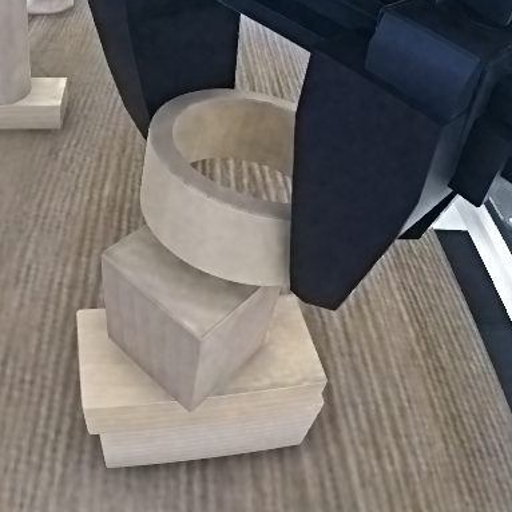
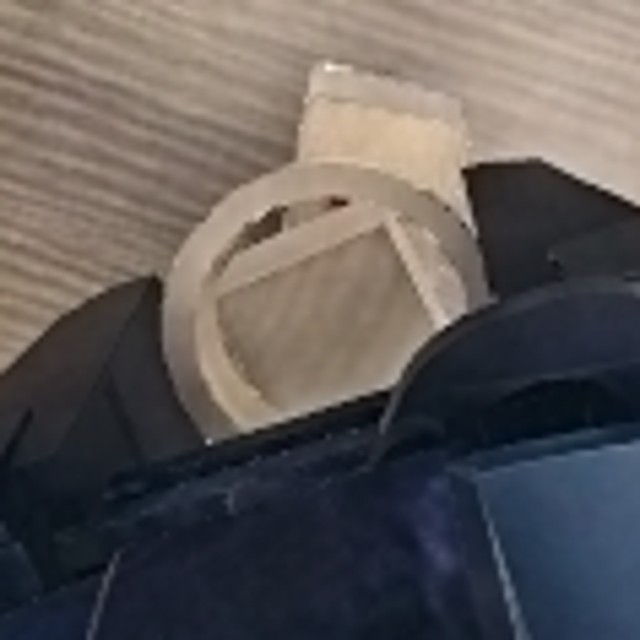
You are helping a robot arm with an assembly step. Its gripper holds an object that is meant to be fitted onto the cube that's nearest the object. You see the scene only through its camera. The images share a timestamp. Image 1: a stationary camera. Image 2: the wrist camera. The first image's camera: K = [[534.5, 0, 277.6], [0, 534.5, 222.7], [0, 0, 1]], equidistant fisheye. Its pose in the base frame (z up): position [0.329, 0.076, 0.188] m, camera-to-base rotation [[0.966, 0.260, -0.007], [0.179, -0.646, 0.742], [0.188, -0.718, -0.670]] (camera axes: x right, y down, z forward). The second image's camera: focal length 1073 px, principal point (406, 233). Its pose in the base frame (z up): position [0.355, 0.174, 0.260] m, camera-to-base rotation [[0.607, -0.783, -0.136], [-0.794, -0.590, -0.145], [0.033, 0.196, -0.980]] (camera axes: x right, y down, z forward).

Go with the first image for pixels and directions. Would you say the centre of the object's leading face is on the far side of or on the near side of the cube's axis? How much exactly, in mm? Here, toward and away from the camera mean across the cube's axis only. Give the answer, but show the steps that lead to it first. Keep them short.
The first image: leading end at (244, 207), cube at (196, 257)
The second image: leading end at (338, 309), cube at (338, 344)
Let g be the gap along the axis, d the offset away from the first image's camera, and s the offset to the right in the first image
s ≈ 8.0 mm
In the first image it looks 10.8 mm out along the axis: 0.68 g + 0.73 d - 0.04 s = 10.8
In the second image it looks -0.4 mm across the axis (right is positive): -0.92 d + 0.39 s = -0.4
Solving: g = 12.2 mm, d = 3.8 mm
=> Far side, 3.8 mm
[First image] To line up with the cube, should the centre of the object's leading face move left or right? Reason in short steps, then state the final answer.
Leading end at (244, 207), cube at (196, 257)
Gap along the axis ≈ 12.2 mm
Pushed straight on, it lands at (236, 249)
Its miss has a component of 38.2 px right
Scale that way ≈ 4.79 px/mm
Offset = 38.2 / 4.79 = 8.0 mm
=> Left
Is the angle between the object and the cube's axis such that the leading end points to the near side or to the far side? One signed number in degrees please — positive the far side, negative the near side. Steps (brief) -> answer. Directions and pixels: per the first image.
If it were straight, the object would be seen about 49° from end-on
It's seen about 53° from end-on
Its back end leans 53 - 49 = 4° to the far side, so its leading end points to the near side
=> -4
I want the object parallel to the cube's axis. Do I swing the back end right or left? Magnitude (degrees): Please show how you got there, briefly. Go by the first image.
Leading end at (244, 207)
10 mm back along its center line: (256, 165)
If it were straight, that would be at (253, 167)
The difference has a component of 3.7 px right
At about 5.42 px/mm, that's 3.7 / 5.42 = 0.7 mm
Its back end leans asin(0.7 / 10) = 4° that way, so its leading end points left
=> Left, 4°
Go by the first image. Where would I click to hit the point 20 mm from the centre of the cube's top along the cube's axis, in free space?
(206, 182)
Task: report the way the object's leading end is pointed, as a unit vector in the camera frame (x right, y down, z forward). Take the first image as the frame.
[-0.26, 0.75, 0.61]
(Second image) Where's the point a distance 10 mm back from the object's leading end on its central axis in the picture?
(334, 323)
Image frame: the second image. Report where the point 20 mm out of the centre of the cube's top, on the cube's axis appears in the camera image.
(334, 390)
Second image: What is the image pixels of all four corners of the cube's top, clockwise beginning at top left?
(204, 301), (388, 216), (469, 387), (290, 467)
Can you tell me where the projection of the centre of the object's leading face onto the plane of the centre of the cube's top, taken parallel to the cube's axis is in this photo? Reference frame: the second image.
(341, 287)
